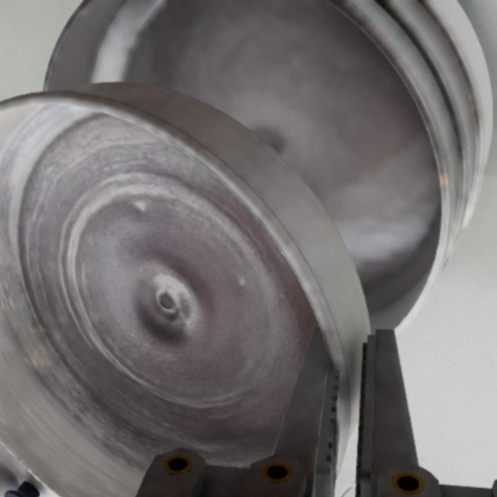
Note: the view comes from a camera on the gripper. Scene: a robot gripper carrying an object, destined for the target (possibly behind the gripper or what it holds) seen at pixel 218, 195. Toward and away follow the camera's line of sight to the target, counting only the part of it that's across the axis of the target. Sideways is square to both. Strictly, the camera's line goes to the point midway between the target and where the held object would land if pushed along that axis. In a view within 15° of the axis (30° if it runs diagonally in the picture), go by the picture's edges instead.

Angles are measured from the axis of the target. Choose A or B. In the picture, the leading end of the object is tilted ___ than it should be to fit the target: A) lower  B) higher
A

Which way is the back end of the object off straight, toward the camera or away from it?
Toward the camera, by 4°.

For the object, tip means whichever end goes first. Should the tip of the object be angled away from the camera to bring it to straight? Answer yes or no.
no

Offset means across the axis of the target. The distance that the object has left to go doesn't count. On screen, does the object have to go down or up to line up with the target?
Up

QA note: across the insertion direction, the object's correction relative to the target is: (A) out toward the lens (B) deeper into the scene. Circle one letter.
A

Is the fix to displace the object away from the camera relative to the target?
No

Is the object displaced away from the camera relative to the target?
Yes
